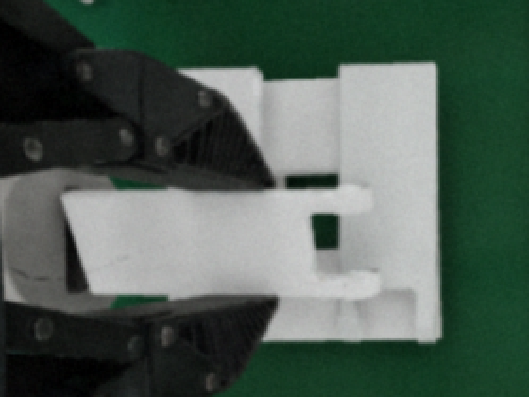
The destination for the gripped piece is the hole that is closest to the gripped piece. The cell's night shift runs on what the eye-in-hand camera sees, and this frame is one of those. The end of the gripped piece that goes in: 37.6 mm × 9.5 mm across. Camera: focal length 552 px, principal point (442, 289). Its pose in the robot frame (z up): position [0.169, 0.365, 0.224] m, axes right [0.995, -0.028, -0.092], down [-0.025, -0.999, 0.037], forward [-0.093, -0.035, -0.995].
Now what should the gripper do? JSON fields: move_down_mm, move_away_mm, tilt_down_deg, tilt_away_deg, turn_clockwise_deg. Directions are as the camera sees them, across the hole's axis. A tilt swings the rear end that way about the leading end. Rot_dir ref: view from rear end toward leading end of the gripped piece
{"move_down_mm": -0.9, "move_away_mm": 0.2, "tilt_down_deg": 0, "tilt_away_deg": 2, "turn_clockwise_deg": 21}
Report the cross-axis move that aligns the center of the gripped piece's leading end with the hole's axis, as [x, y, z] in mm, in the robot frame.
[0.0, 0.9, -0.1]
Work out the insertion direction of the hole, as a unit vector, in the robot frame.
[-1.00, 0.04, 0.00]
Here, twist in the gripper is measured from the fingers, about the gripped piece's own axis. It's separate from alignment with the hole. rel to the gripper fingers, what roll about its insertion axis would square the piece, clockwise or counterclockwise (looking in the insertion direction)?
clockwise
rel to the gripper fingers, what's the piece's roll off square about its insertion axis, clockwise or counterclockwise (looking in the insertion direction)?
counterclockwise
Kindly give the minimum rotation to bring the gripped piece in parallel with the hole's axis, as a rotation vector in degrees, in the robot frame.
[0, 2, 0]
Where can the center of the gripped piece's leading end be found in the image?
(83, 242)
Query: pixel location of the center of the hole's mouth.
(76, 240)
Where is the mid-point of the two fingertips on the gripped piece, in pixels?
(246, 245)
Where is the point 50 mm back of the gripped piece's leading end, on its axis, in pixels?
(213, 243)
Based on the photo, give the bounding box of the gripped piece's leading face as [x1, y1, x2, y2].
[58, 191, 105, 293]
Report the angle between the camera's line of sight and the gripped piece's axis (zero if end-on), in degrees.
49.9°
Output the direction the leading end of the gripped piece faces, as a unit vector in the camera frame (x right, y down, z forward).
[-0.99, -0.02, 0.12]
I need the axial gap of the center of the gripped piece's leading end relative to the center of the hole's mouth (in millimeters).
2.7 mm
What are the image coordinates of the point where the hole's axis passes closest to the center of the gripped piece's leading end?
(83, 240)
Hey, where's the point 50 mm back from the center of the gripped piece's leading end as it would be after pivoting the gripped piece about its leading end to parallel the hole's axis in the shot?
(216, 243)
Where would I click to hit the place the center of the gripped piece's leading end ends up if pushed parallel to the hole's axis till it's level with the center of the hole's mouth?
(76, 242)
